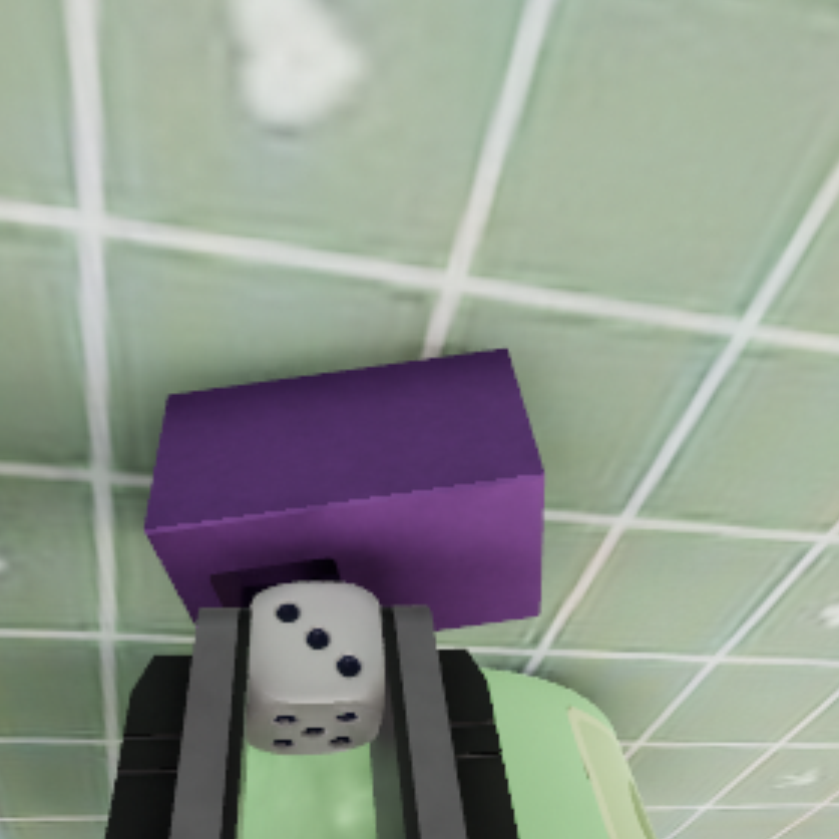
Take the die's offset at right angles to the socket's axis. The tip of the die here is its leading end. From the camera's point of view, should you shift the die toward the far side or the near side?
The far side

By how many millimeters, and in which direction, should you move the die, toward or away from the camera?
4.4 mm away from the camera

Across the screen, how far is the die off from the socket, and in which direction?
4.1 mm to the right

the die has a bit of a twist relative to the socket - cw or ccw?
cw

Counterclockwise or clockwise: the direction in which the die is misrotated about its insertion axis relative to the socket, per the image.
clockwise

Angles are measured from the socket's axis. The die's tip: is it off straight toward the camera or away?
Toward, by 4°.

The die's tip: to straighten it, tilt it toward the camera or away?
Away, by 4°.

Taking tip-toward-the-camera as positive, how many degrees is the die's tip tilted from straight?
4 degrees
